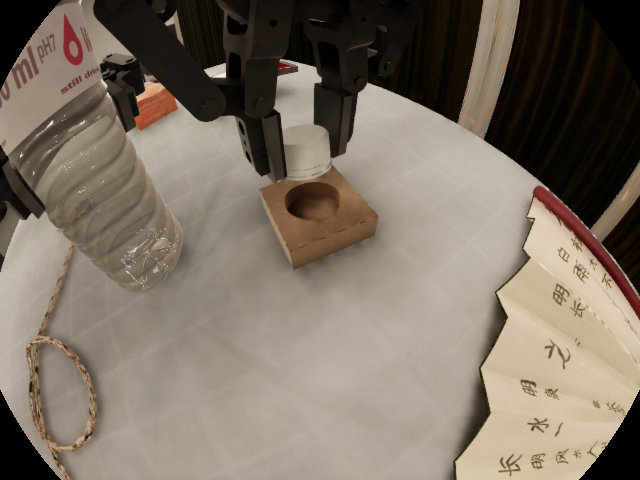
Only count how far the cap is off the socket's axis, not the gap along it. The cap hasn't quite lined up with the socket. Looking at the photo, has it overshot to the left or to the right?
It has overshot to the left.

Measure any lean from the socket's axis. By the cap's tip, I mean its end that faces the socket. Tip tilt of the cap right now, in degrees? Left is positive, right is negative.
-2°

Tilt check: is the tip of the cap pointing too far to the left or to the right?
right

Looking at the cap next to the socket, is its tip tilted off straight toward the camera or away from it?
Its tip is tilted off toward the camera.

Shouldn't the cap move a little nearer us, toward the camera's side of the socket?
Yes

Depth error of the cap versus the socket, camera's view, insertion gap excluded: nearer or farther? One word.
farther

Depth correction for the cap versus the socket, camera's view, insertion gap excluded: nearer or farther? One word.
nearer
